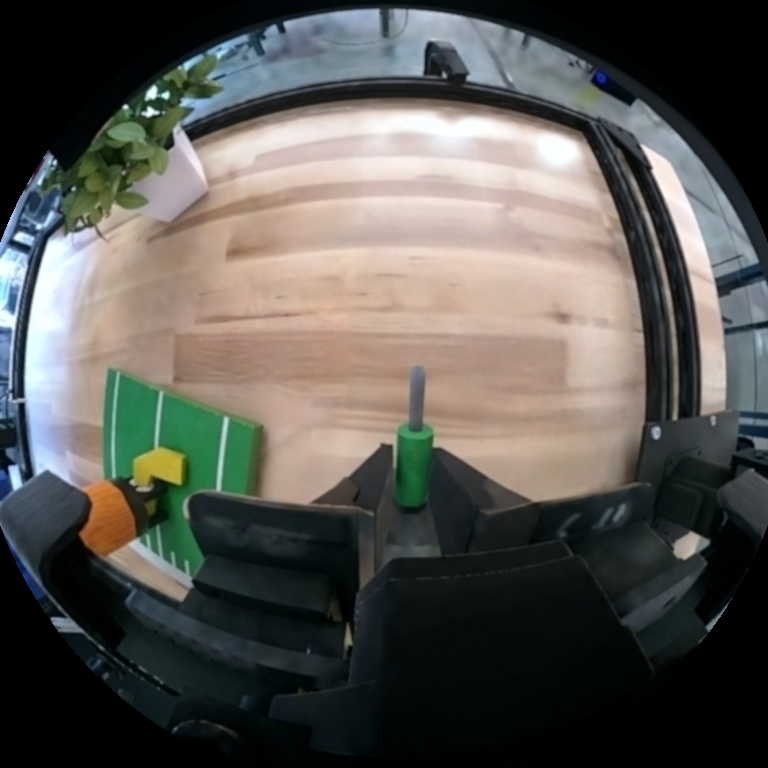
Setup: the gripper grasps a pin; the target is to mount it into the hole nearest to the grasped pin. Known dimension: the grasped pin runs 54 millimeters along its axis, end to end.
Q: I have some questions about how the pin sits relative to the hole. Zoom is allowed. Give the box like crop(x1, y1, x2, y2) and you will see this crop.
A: crop(340, 380, 510, 550)
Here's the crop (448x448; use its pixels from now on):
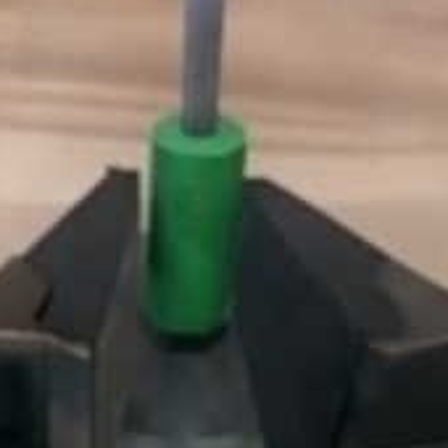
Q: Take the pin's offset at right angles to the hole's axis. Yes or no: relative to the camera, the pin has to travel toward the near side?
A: No
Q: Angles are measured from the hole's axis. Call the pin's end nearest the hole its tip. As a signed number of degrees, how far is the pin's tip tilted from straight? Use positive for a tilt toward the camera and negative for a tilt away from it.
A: +7°
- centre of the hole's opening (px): (186, 320)
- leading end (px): (187, 306)
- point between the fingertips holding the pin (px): (191, 202)
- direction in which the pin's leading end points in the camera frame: [-0.01, 0.95, 0.30]
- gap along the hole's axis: 6 mm
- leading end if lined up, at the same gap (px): (188, 293)
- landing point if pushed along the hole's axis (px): (185, 333)
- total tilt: 7°
